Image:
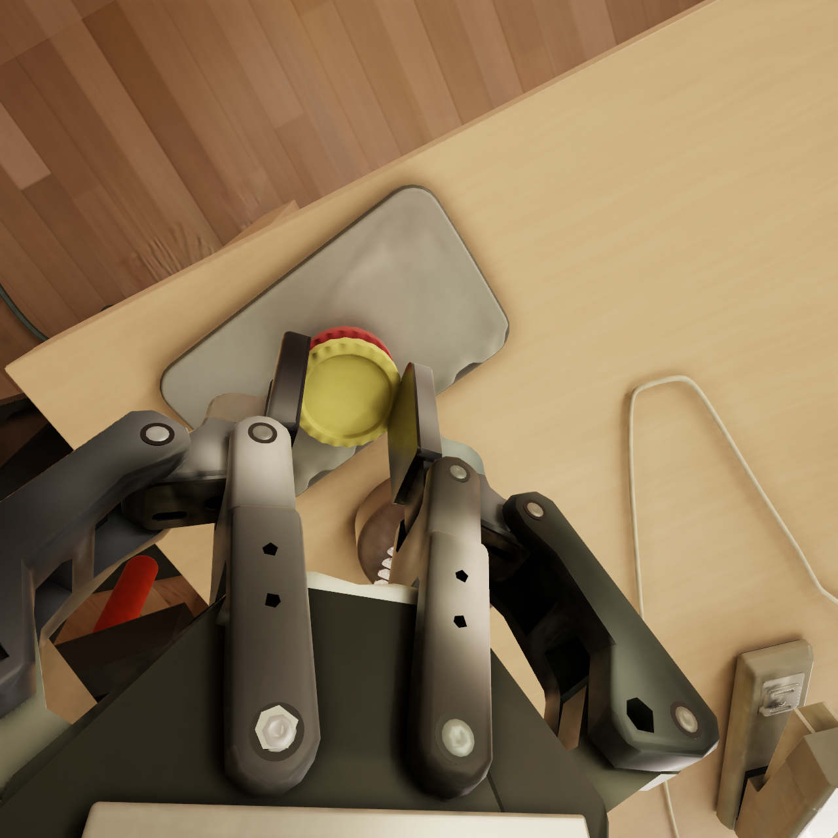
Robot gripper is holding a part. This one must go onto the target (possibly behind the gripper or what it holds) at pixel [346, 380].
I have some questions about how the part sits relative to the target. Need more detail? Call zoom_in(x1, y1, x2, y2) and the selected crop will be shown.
zoom_in(210, 260, 450, 500)
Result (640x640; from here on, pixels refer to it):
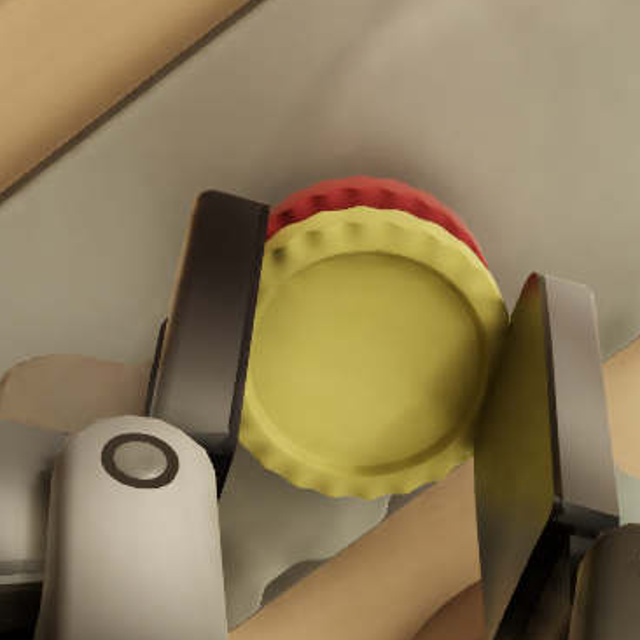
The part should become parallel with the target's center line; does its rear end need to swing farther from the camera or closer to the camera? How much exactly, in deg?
2° closer
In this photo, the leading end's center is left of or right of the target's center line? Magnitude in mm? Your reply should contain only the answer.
0 mm
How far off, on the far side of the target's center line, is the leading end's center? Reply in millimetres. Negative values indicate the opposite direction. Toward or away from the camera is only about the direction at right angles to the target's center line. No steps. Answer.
-2
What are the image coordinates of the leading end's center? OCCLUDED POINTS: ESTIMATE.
(363, 346)
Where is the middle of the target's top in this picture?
(364, 320)
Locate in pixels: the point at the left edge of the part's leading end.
(214, 361)
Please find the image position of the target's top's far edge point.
(376, 442)
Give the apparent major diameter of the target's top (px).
271
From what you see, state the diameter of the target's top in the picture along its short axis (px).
251
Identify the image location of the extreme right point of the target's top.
(498, 307)
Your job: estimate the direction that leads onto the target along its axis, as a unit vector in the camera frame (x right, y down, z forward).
[-0.15, -0.40, 0.90]
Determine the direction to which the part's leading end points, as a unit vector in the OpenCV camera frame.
[-0.17, -0.42, 0.89]
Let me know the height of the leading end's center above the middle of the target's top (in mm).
15
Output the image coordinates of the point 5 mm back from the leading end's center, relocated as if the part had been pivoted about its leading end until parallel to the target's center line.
(365, 363)
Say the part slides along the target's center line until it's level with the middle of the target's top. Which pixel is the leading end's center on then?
(359, 301)
